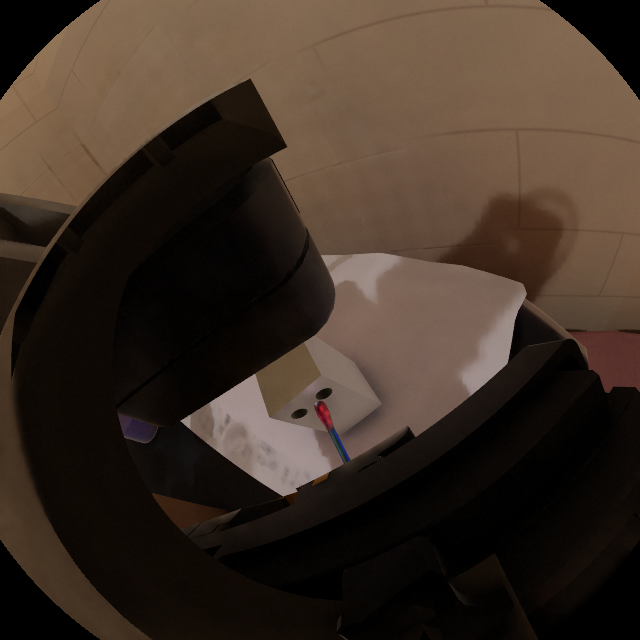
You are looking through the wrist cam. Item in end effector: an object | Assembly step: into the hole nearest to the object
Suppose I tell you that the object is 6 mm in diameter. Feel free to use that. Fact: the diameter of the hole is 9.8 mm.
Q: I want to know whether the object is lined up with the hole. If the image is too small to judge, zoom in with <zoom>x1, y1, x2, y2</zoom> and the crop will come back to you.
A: <zoom>270, 370, 370, 470</zoom>
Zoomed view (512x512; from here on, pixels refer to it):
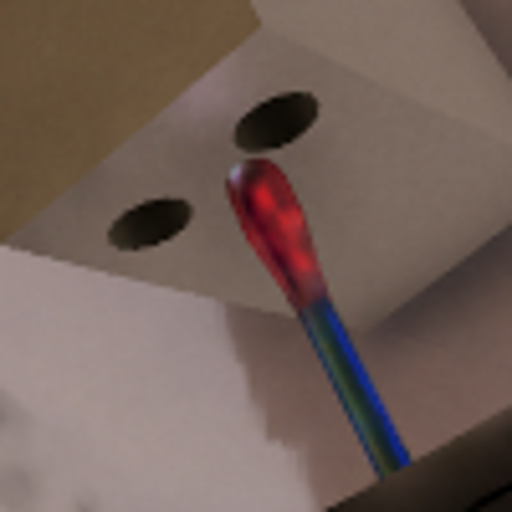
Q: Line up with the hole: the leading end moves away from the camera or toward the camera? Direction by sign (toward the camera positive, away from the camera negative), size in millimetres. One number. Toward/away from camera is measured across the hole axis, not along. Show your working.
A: Leading end at (245, 163), hole at (276, 123)
Gap along the axis ≈ 4.2 mm
Pushed straight in, it lands at (229, 131)
Its miss has a component of 13.2 px toward the camera
Scale that way ≈ 5.06 px/mm
Offset = 13.2 / 5.06 = 2.6 mm
Answer: -2.6
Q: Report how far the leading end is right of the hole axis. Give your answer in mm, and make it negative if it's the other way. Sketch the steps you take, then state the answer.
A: Leading end at (245, 163), hole at (276, 123)
Gap along the axis ≈ 4.2 mm
Pushed straight in, it lands at (229, 131)
Its miss has a component of 45.5 px left
Scale that way ≈ 9.83 px/mm
Offset = 45.5 / 9.83 = 4.6 mm
Answer: -4.6
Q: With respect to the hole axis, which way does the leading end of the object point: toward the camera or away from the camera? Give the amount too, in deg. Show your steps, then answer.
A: If it were straight, the object would be seen about 60° from end-on
It's seen about 59° from end-on
Its back end leans 60 - 59 = 1° toward the camera, so its leading end points away from the camera
Answer: 1° away
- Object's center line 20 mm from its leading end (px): (325, 329)
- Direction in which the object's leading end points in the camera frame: [-0.37, -0.58, 0.72]
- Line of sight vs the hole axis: 59°
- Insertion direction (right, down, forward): [-0.38, -0.59, 0.71]
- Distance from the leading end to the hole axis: 5.3 mm
